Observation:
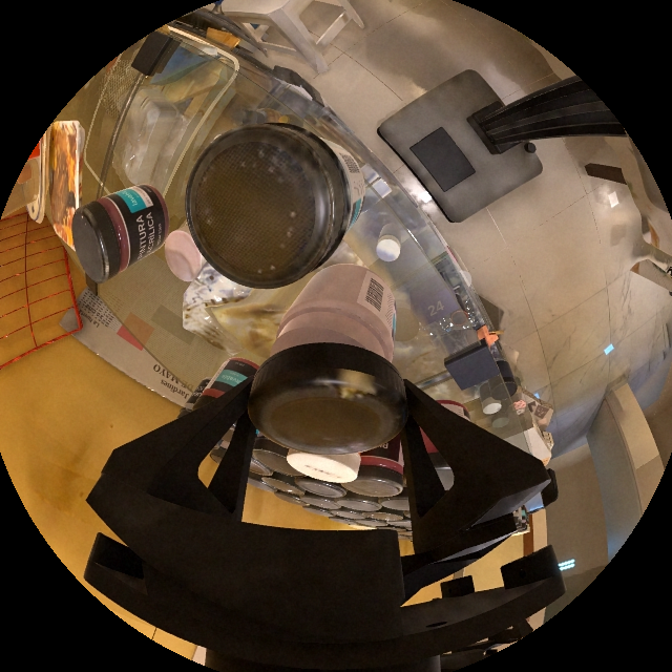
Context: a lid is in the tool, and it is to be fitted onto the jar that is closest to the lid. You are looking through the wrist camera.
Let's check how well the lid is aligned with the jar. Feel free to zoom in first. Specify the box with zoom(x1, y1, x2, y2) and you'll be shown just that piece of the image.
zoom(220, 240, 480, 500)
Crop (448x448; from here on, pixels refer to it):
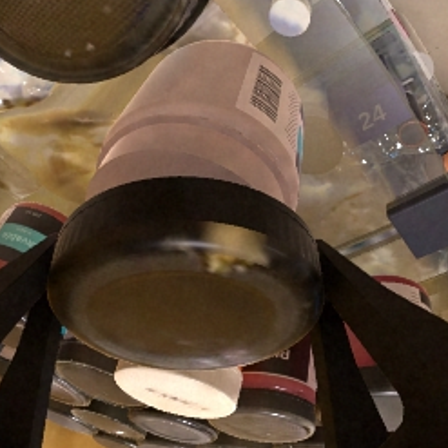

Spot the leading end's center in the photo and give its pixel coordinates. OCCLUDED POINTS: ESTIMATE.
(186, 273)

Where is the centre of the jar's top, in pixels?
(178, 232)

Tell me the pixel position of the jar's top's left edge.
(84, 197)

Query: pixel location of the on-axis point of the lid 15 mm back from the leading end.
(184, 324)

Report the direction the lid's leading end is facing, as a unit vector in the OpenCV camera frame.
[0.01, -0.65, 0.76]

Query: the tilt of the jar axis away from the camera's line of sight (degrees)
50°

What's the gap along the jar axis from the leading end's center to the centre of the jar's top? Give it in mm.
18.3 mm

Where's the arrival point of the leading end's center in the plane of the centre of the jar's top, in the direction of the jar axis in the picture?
(202, 224)

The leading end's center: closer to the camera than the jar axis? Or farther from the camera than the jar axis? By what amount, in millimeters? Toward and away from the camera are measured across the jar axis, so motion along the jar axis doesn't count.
closer, 6.8 mm

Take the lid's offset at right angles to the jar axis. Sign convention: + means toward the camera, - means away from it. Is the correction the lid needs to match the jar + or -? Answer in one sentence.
The correction is -.

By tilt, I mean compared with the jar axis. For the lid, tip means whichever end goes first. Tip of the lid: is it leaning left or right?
Left.

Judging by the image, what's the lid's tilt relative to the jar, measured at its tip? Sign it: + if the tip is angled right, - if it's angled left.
-13°
